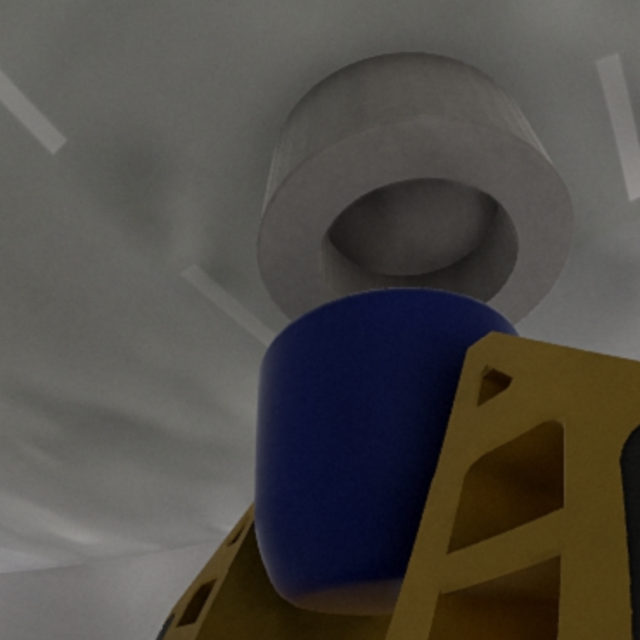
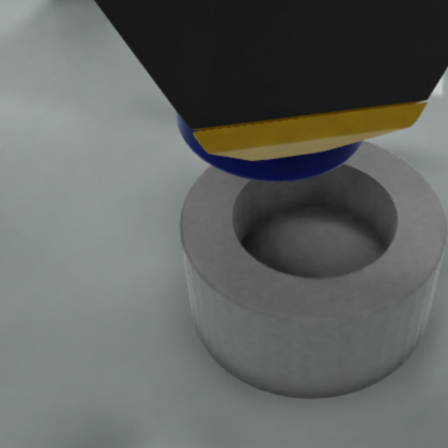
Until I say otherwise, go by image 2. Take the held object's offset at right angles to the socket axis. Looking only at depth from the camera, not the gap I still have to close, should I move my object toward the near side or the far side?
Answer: Toward the far side.

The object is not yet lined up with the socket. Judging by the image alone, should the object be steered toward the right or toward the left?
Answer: Toward the right

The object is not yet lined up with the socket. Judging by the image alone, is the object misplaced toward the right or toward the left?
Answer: Toward the left

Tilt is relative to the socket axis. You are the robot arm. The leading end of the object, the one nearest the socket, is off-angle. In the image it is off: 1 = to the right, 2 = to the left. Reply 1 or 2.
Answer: 2

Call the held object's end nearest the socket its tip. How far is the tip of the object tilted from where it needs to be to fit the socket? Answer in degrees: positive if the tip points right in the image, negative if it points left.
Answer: -3°
